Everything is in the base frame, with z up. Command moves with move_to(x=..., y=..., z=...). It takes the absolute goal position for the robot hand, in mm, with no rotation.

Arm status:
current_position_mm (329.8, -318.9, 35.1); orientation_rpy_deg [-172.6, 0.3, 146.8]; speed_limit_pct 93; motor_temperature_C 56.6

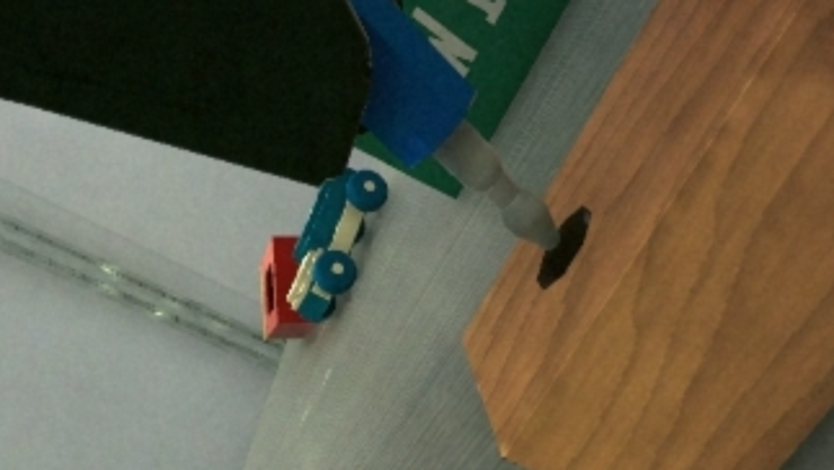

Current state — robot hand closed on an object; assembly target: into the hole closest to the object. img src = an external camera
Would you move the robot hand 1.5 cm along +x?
move_to(x=344.8, y=-318.9, z=35.1)
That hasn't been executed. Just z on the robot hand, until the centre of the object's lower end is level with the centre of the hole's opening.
move_to(x=329.8, y=-318.9, z=34.1)
